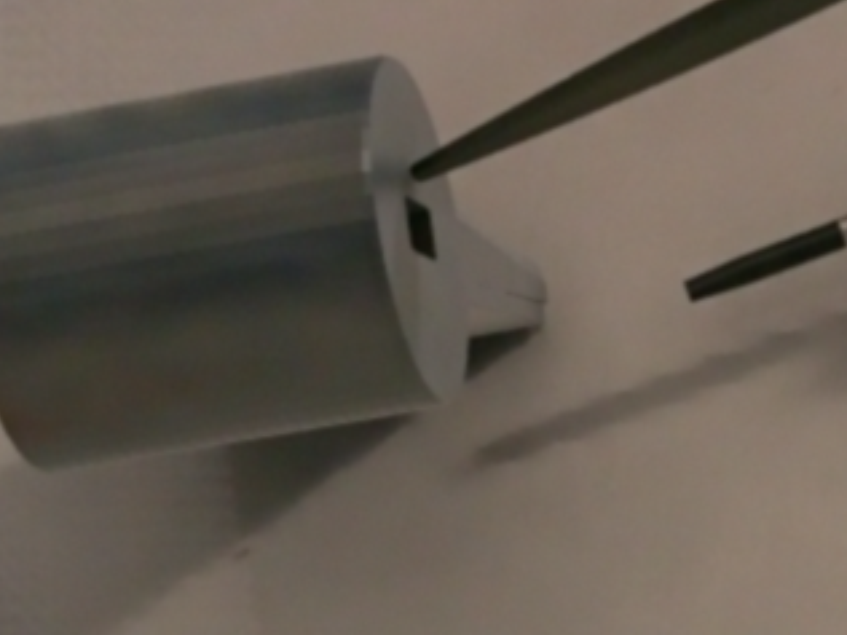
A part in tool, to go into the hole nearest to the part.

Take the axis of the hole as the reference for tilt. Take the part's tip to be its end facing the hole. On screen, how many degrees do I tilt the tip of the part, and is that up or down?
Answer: 15°, up
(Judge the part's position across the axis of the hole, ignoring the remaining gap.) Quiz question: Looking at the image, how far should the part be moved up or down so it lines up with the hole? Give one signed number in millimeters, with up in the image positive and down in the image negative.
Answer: -4.6 mm
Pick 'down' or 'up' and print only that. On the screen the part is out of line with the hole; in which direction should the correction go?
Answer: down
